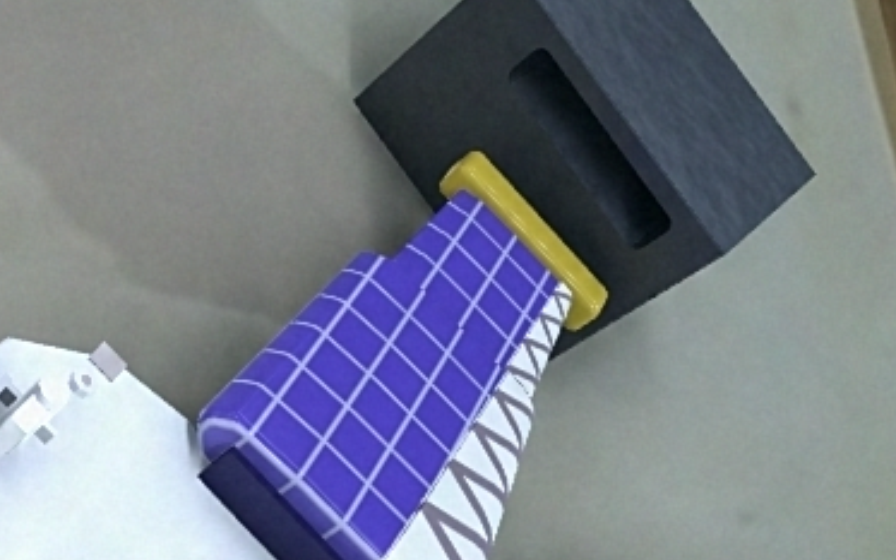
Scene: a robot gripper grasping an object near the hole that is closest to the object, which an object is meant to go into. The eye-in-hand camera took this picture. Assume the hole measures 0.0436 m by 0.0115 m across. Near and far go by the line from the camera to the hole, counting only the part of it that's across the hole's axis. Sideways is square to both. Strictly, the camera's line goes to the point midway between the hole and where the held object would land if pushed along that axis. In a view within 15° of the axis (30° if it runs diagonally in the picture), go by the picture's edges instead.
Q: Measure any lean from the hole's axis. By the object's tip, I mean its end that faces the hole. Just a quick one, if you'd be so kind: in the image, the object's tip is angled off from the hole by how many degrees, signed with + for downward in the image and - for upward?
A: -10°

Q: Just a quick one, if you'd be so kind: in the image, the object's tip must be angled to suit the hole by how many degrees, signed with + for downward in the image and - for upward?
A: +10°

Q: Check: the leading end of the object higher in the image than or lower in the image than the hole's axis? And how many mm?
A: 6 mm lower

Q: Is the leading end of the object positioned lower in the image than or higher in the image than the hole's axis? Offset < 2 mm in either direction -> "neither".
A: lower

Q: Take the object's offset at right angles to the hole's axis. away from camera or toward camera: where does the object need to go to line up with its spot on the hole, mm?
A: toward camera, 17 mm

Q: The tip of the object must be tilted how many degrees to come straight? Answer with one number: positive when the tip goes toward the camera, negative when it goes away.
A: +12°

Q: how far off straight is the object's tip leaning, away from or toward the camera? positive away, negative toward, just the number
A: +12°

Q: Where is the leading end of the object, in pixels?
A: [530, 230]

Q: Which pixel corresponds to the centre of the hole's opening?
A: [588, 149]

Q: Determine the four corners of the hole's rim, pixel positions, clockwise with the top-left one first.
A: [503, 75], [542, 43], [676, 226], [633, 253]

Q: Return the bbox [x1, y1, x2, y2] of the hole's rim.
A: [503, 43, 676, 253]

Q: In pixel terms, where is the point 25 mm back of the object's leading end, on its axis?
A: [496, 285]

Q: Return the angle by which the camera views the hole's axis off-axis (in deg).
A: 36

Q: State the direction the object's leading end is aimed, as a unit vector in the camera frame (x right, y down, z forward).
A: [0.43, -0.53, 0.73]

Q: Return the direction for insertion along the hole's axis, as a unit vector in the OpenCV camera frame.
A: [0.66, -0.48, 0.58]

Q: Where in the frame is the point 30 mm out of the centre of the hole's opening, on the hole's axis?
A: [507, 209]

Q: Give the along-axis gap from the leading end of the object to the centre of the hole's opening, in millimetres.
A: 7

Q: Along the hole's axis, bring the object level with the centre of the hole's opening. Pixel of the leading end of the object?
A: [550, 216]
